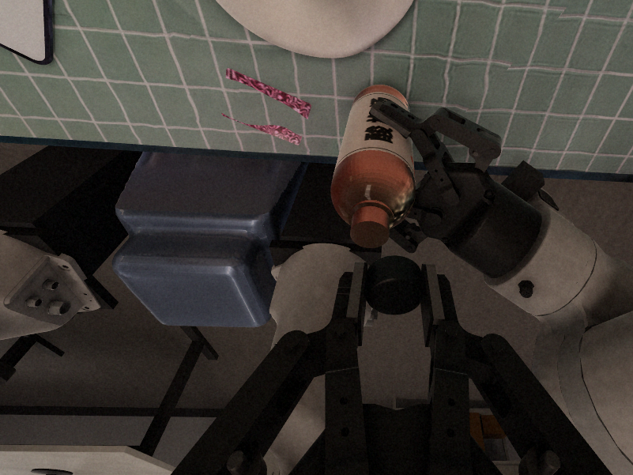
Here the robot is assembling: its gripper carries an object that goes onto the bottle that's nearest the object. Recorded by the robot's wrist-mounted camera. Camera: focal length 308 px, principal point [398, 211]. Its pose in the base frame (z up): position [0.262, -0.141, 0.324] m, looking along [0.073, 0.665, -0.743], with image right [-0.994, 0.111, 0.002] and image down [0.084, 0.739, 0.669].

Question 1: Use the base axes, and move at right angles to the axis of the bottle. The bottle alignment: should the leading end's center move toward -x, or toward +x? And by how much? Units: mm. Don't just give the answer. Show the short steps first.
Move to the right ≈ -15.9 mm, along [-0.98, 0.18, 0.00]
Move away from the viewer ≈ 1.5 mm, along [0.18, 0.98, 0.00]
x: -15.9 × -0.98 + 1.5 × 0.18 = 15.9 mm
Answer: 15.9 mm +x

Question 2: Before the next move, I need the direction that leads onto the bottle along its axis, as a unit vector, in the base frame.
[0.00, 0.00, -1.00]

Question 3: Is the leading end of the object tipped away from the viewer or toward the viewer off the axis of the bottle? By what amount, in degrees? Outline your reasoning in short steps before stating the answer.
If it were straight, the object would be seen about 54° from end-on
It's seen about 47° from end-on
Its tail end leans 54 - 47 = 7° toward the viewer, so its leading end points away from the viewer
Answer: 7° away

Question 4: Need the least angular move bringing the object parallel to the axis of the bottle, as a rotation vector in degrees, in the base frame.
[-7, 1, 0]

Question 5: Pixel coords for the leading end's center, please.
[394, 275]

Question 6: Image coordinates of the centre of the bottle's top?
[369, 235]

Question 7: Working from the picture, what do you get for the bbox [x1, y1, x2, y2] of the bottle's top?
[350, 221, 389, 248]

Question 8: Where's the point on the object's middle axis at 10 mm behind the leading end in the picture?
[394, 288]

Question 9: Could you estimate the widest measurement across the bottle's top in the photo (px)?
39

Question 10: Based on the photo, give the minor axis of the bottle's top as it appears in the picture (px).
27

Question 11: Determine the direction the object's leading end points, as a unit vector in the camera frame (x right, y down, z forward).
[-0.01, -0.58, 0.82]

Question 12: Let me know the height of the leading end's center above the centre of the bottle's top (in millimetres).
31.3

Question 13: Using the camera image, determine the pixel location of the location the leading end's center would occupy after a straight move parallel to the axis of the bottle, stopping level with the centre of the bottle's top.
[394, 234]

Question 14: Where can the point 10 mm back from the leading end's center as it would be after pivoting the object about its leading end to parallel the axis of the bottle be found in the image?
[394, 290]
